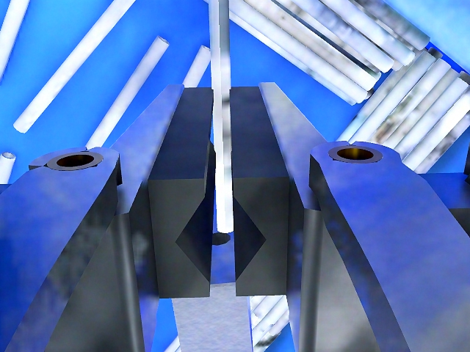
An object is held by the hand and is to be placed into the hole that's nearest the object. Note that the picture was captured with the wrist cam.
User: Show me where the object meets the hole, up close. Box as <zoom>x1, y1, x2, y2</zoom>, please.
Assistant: <zoom>170, 120, 300, 250</zoom>
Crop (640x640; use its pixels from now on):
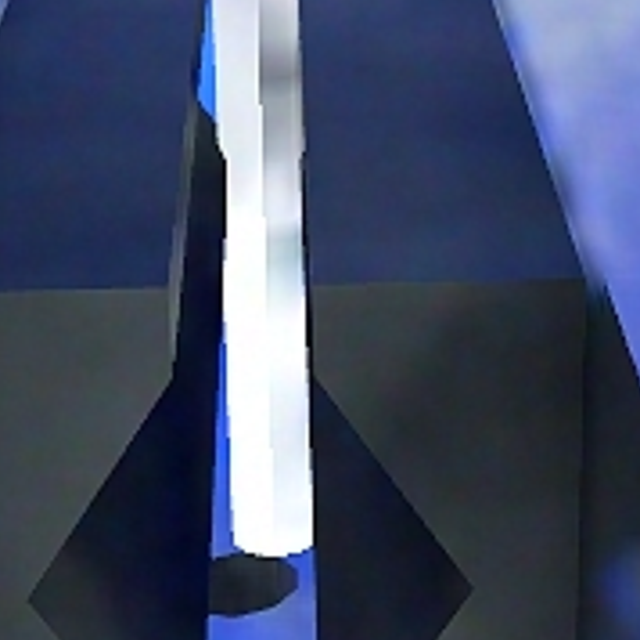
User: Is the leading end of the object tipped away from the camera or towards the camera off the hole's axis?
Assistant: Towards
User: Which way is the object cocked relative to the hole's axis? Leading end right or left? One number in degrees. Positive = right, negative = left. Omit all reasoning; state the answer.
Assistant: -4
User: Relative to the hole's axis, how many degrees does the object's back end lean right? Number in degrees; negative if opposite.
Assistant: 4
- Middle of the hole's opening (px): (237, 583)
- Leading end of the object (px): (275, 535)
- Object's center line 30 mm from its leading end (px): (257, 29)
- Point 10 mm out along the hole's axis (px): (218, 432)
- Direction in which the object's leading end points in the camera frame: [0.02, 0.93, 0.37]
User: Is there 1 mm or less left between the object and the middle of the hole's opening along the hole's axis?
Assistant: No
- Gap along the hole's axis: 3.2 mm
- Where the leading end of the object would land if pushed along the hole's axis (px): (280, 582)
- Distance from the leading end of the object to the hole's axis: 2.6 mm
